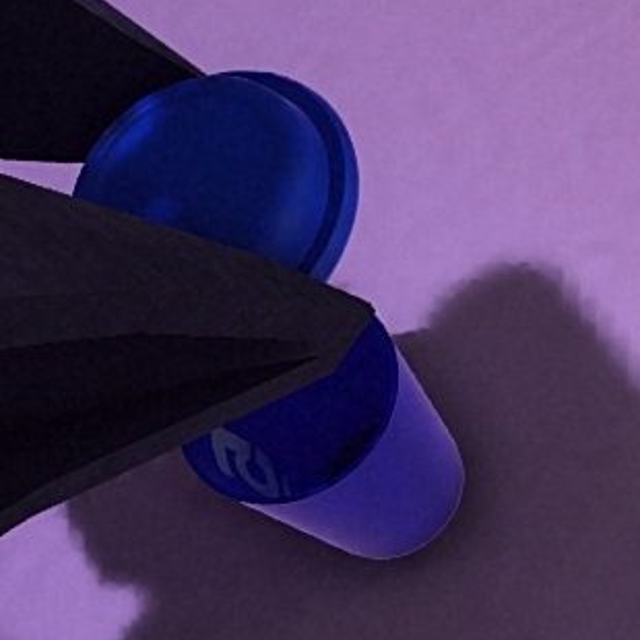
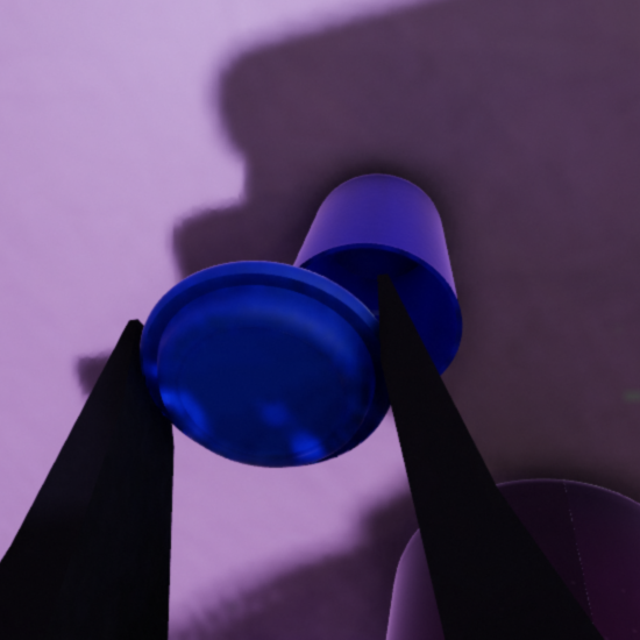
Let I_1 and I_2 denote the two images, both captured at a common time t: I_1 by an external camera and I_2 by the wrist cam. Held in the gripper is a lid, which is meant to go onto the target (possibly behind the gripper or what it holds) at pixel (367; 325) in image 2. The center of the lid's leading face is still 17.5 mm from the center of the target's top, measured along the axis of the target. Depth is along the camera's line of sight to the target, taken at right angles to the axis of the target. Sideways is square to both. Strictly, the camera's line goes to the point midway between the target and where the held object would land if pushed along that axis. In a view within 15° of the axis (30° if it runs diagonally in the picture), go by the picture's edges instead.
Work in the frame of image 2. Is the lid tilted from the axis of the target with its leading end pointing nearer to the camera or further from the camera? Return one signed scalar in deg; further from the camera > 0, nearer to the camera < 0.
-4
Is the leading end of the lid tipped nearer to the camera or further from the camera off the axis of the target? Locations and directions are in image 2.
nearer
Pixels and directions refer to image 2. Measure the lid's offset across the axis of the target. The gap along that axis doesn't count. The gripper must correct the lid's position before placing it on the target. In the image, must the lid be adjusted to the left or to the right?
To the right
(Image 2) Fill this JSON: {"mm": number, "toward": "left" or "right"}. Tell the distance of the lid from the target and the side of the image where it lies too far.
{"mm": 14.2, "toward": "left"}
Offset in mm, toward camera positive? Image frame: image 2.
1.3 mm
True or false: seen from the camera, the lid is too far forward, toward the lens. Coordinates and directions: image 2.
True
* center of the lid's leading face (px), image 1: x=217, y=220
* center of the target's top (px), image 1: x=285, y=392
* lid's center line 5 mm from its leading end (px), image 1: x=190, y=197
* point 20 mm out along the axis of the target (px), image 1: x=200, y=317
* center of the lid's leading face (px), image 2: x=267, y=364
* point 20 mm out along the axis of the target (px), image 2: x=358, y=399
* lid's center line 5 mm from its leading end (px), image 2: x=262, y=386
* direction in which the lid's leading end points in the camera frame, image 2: [0.15, -0.55, 0.82]
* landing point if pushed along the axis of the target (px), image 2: x=283, y=303
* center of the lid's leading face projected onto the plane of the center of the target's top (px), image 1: x=287, y=295
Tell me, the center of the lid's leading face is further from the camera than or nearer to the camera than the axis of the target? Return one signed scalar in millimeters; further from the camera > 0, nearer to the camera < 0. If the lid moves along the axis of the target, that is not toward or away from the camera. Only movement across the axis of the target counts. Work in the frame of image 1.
10.9
